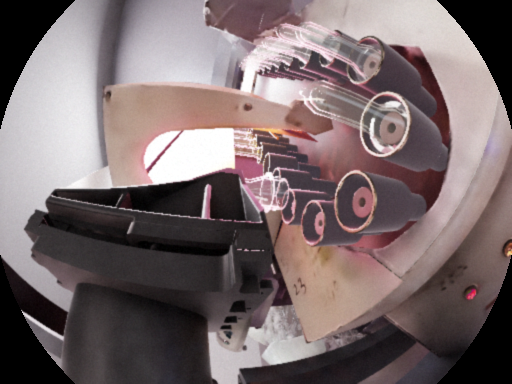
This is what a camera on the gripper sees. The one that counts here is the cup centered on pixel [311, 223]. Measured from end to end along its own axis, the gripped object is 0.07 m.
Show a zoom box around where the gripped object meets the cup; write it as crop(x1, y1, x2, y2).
crop(220, 120, 380, 280)
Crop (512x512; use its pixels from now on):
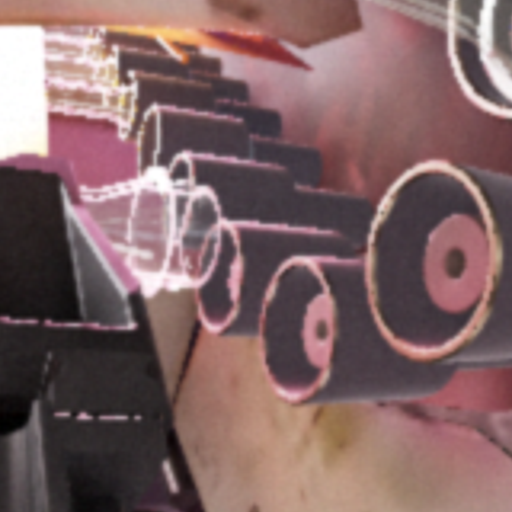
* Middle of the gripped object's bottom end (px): (198, 237)
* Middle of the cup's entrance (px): (292, 330)
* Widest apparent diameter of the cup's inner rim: 129 px
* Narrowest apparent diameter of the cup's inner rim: 65 px
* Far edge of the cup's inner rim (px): (263, 324)
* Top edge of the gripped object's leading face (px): (202, 186)
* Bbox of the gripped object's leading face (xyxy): [179, 186, 220, 288]
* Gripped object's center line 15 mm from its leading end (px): (140, 231)
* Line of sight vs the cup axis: 59.7°
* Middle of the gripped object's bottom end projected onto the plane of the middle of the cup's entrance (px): (295, 246)
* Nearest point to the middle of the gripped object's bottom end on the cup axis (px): (194, 327)
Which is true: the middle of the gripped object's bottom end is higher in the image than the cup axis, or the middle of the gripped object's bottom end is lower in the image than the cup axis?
Higher
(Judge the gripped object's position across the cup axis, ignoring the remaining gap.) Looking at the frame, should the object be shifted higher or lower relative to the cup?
Lower
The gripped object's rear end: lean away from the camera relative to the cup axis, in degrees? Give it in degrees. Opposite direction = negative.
-2.8
